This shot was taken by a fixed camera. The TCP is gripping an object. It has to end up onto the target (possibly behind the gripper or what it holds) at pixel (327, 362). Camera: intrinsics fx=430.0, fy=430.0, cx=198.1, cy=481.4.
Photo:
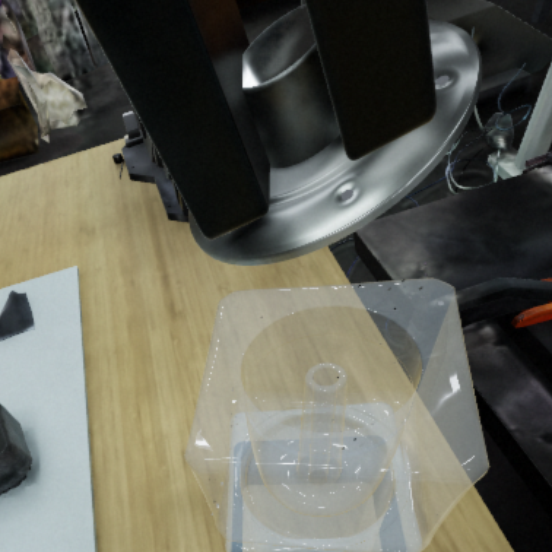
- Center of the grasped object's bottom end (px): (312, 149)
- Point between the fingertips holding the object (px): (304, 127)
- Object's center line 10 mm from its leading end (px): (279, 46)
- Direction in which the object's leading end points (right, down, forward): [0.51, 0.36, 0.78]
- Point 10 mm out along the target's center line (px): (331, 315)
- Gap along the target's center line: 34.5 mm
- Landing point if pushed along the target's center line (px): (306, 373)

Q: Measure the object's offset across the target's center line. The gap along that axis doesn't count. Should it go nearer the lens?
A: No

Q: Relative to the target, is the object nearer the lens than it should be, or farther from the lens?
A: Nearer

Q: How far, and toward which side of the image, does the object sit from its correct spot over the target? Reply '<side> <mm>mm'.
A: left 3.6mm

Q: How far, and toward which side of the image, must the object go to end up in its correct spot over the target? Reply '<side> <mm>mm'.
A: right 3.6mm

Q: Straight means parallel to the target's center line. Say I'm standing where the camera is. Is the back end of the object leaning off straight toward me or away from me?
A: Toward

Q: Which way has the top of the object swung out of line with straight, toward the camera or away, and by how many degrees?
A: Toward the camera, 10°

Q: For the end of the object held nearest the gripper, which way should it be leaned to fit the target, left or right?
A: right

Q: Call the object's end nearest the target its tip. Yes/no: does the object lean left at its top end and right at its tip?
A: yes
